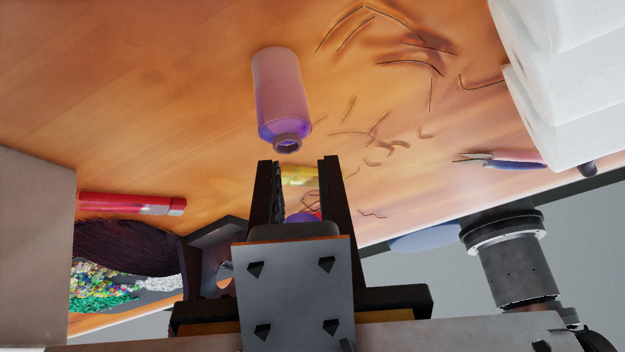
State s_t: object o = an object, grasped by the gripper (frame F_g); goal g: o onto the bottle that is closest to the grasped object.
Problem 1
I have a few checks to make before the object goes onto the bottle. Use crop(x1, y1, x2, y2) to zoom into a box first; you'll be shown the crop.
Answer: crop(220, 80, 390, 250)
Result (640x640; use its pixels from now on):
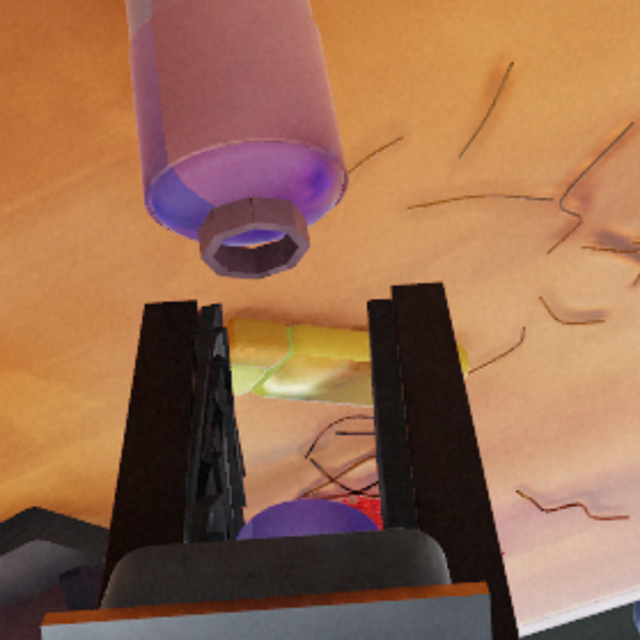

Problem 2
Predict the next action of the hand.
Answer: Swing the object's tail end 5 deg right and 27 deg to the far side, pivoting on its leading end. Move the object 1 mm left and 8 mm to the near side. Then push it straight on.

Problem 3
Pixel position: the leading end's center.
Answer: (309, 545)

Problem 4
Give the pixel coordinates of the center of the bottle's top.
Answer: (256, 252)

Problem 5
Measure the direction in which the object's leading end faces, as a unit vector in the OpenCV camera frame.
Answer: [-0.04, -0.59, 0.80]

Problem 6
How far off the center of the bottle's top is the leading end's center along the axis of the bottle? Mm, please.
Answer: 36 mm

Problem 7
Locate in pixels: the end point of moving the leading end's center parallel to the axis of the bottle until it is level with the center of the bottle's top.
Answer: (269, 283)
